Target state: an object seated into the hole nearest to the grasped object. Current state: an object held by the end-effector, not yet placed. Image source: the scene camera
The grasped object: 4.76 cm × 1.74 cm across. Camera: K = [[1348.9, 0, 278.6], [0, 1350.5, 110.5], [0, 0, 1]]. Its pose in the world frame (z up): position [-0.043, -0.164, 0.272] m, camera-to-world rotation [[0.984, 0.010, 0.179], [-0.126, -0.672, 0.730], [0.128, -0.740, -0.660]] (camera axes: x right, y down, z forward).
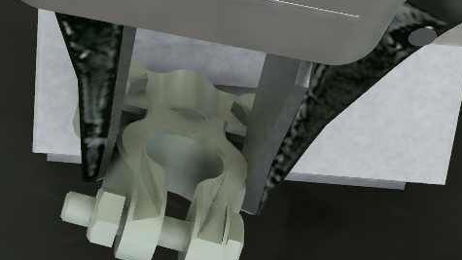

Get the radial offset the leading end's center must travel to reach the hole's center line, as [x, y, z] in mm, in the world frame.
[7.2, -1.2, -1.4]

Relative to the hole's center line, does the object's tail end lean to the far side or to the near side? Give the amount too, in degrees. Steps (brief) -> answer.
Leading end at (182, 101)
50 mm back along its center line: (174, 216)
If it were straight, that would be at (178, 214)
The difference has a component of 1.9 px to the far side
At about 4.38 px/mm, that's 1.9 / 4.38 = 0.4 mm
Its tail end leans asin(0.4 / 50) = 0° that way
Answer: 0°

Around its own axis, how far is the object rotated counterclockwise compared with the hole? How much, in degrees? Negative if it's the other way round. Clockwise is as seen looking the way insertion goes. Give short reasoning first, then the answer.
Across its leading end, its midline runs from (99, 77) to (264, 123)
Matched to the hole, that would run from (96, 93) to (268, 108)
So it's rolled about 12° clockwise
Answer: -12

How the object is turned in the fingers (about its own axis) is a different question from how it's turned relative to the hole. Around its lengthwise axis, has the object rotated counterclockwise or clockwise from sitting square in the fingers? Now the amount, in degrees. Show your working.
Across its leading end, its midline runs from (99, 77) to (264, 123)
Square in the fingers, that would run from (97, 85) to (266, 116)
So it's rolled about 6° clockwise
Answer: Clockwise, 6°

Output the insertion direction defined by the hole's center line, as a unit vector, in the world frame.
[0.11, 0.96, -0.26]

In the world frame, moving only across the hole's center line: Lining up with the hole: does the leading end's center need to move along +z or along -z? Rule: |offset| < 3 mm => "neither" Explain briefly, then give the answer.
Move right ≈ 7.2 mm, along [0.99, -0.09, 0.08]
Move to the far side ≈ 2.0 mm, along [0.05, -0.27, -0.96]
z: 7.2 × 0.08 + 2.0 × -0.96 = -1.3 mm
Answer: neither

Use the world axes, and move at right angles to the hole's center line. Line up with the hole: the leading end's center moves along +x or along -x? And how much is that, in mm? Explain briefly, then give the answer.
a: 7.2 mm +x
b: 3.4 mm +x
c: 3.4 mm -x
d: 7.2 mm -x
Move right ≈ 7.2 mm, along [0.99, -0.09, 0.08]
Move to the far side ≈ 2.0 mm, along [0.05, -0.27, -0.96]
x: 7.2 × 0.99 + 2.0 × 0.05 = 7.2 mm
Answer: a

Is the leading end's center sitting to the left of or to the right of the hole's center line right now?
Left

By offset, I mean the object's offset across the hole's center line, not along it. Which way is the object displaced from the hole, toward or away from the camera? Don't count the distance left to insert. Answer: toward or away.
toward

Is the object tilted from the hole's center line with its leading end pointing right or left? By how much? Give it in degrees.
Right, 1°

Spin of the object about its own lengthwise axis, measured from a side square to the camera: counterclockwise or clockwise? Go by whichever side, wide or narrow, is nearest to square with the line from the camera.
Clockwise
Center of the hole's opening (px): (213, 80)
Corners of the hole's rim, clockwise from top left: (114, 36), (318, 54), (308, 122), (109, 105)
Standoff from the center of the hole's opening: 15.5 mm
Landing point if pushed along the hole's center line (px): (183, 72)
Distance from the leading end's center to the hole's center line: 7.4 mm
